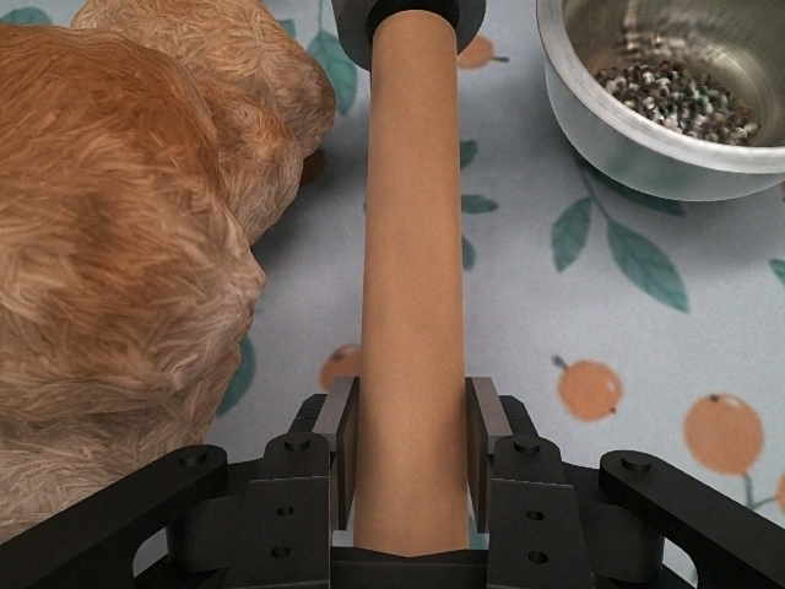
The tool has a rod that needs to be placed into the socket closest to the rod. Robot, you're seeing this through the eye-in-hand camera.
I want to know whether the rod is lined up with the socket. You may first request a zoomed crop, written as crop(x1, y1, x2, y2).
crop(290, 0, 630, 340)
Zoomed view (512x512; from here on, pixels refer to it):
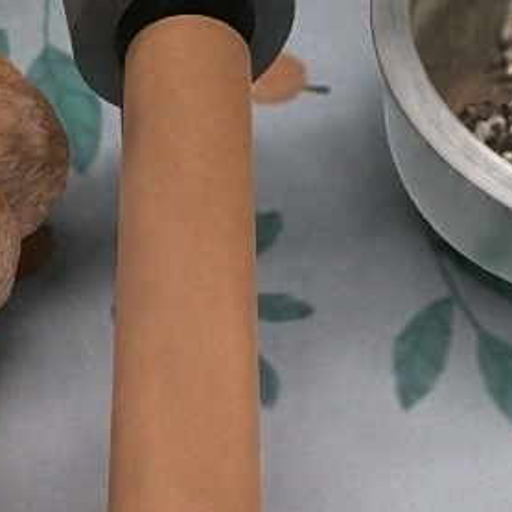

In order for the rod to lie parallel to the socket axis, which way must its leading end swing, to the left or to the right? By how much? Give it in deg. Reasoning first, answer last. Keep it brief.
Leading end at (187, 61)
50 mm back along its center line: (186, 261)
If it were straight, that would be at (237, 256)
The difference has a component of 50.9 px to the left
At about 5.12 px/mm, that's 50.9 / 5.12 = 9.9 mm
Its tail end leans asin(9.9 / 50) = 11° that way, so its leading end points to the right
Answer: left, 11°

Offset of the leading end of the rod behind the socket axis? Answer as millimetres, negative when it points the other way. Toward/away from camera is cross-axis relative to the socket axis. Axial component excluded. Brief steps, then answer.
Leading end at (187, 61), socket at (184, 35)
Gap along the axis ≈ 4.6 mm
Pushed straight in, it lands at (183, 45)
Its miss has a component of 9.2 px away from the viewer
Scale that way ≈ 3.51 px/mm
Offset = 9.2 / 3.51 = 2.6 mm
Answer: 2.6

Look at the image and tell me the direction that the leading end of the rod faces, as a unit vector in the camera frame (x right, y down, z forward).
[0.02, -0.93, 0.36]

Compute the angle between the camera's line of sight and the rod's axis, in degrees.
46°

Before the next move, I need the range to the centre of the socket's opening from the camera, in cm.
21.2 cm
